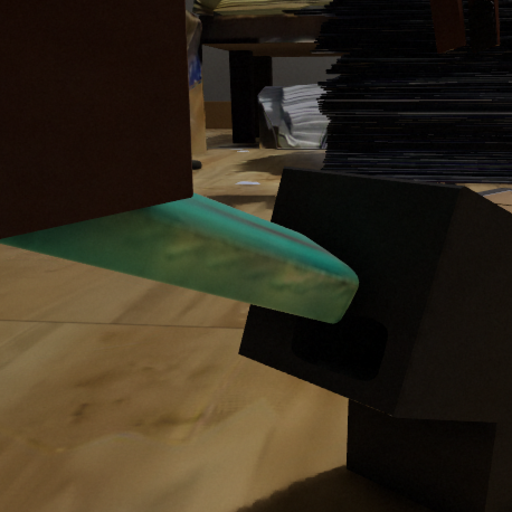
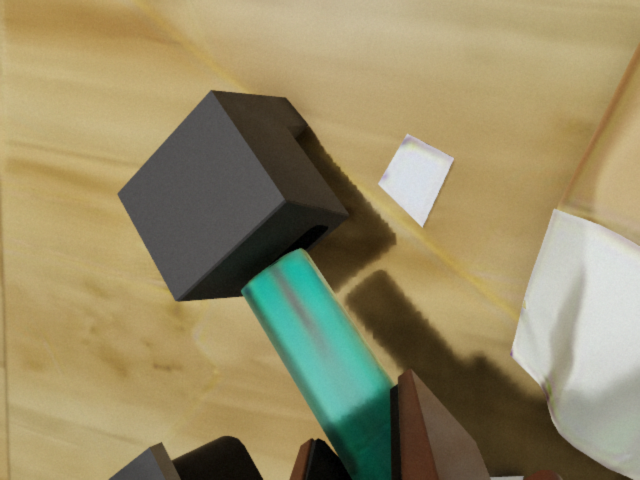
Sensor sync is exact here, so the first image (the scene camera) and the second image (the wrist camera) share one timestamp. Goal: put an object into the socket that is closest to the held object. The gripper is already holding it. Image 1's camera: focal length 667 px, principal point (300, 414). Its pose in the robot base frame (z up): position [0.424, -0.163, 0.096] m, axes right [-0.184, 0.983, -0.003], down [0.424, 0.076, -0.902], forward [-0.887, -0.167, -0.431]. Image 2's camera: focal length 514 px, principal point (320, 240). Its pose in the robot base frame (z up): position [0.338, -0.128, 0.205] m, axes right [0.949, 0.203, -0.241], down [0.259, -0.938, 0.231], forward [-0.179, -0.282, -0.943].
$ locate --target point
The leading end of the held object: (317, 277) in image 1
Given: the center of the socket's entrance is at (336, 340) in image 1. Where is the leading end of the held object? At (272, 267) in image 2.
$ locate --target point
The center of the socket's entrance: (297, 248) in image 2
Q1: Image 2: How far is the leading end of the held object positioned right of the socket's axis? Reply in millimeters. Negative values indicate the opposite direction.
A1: -9.9
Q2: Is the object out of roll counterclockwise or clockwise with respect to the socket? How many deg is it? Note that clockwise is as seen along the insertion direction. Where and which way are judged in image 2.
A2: 17° clockwise
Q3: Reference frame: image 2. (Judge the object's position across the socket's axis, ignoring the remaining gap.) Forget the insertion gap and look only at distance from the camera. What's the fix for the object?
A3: Move it away from the camera.
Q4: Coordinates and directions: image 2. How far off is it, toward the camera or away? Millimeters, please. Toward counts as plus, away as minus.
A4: +7.1 mm
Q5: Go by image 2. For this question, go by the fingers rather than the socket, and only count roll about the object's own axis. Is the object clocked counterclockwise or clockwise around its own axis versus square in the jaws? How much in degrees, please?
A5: 12° clockwise
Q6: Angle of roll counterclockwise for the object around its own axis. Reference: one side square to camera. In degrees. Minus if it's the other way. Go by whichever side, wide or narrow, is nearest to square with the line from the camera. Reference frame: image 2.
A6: 10
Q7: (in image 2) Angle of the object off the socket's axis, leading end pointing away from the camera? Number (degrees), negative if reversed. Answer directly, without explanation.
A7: 1
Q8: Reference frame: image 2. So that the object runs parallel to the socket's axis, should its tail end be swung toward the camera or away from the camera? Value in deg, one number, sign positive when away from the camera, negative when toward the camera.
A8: 1
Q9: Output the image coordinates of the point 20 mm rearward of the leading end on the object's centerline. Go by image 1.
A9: (242, 254)
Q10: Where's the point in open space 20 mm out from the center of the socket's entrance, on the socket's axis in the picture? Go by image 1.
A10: (262, 327)
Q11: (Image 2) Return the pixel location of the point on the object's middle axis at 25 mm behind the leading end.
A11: (315, 337)
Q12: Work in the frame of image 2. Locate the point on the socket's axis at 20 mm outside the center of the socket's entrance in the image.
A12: (331, 300)
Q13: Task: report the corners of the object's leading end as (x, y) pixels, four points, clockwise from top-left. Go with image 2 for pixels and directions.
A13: (236, 285), (296, 242), (305, 251), (249, 291)
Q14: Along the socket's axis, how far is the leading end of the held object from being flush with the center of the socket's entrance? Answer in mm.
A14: 3.2 mm
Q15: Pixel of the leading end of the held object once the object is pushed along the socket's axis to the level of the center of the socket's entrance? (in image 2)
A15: (266, 259)
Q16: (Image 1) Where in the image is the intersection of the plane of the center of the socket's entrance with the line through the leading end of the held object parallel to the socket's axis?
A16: (328, 280)
